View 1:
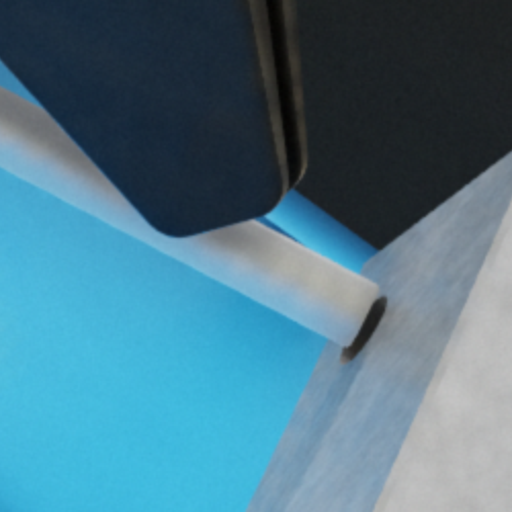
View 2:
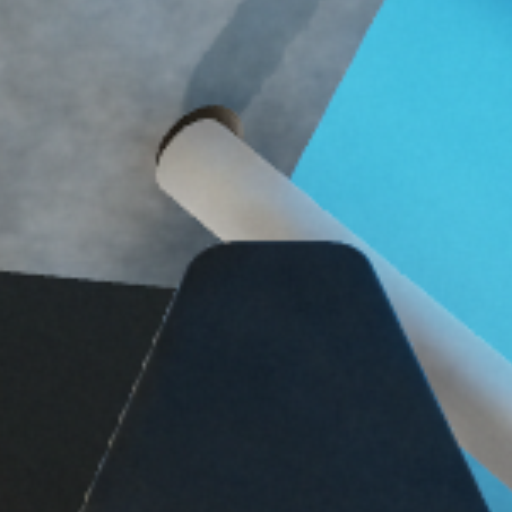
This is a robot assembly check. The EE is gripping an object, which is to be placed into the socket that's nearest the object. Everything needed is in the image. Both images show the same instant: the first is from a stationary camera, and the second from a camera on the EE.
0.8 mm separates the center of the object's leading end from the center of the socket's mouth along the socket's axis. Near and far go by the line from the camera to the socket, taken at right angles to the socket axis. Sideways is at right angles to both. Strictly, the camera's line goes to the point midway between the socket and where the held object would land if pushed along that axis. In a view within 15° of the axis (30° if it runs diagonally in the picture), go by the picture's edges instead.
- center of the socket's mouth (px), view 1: (363, 330)
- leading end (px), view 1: (365, 318)
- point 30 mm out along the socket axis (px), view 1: (59, 135)
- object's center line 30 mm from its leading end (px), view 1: (45, 149)
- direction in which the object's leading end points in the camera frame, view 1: [0.88, 0.46, 0.11]
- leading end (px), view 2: (186, 151)
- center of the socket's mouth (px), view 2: (200, 148)
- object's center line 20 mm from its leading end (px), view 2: (389, 324)
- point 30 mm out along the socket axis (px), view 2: (457, 403)
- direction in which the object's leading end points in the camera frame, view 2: [-0.72, -0.55, 0.43]
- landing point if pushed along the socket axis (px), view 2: (180, 145)
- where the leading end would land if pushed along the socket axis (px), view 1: (373, 323)
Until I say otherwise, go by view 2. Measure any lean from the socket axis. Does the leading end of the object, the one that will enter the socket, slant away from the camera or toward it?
toward
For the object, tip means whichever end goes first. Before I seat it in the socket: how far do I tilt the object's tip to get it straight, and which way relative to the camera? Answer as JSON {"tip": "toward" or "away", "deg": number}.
{"tip": "away", "deg": 13}
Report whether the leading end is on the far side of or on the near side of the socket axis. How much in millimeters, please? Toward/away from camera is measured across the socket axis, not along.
near side, 1.6 mm
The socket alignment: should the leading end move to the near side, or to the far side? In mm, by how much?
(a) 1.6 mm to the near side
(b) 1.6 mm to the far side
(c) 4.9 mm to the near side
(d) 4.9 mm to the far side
b
